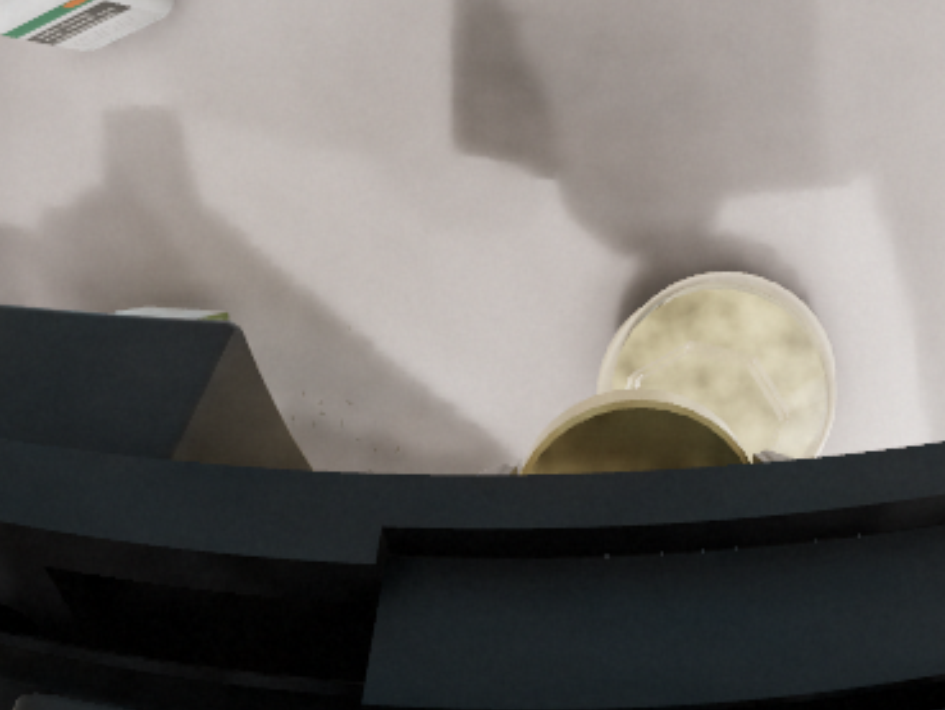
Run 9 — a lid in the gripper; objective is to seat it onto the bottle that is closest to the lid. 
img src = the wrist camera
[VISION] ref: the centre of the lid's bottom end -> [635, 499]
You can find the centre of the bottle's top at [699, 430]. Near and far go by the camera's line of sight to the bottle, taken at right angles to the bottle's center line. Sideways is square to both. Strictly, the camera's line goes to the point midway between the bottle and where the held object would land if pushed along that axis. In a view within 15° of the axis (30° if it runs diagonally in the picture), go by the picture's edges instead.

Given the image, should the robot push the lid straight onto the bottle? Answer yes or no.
No. Swing the lid's back end 10 degrees left and 7 degrees away from the camera, pivoting on its leading end. Move the lid 3.8 mm right and 7.7 mm toward the camera. Then guide it straight on.
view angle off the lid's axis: 17 degrees
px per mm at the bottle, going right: 5.6
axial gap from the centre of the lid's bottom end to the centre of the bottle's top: 24.9 mm
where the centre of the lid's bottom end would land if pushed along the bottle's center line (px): [661, 456]
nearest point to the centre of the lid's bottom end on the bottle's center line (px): [679, 470]
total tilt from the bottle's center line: 12 degrees
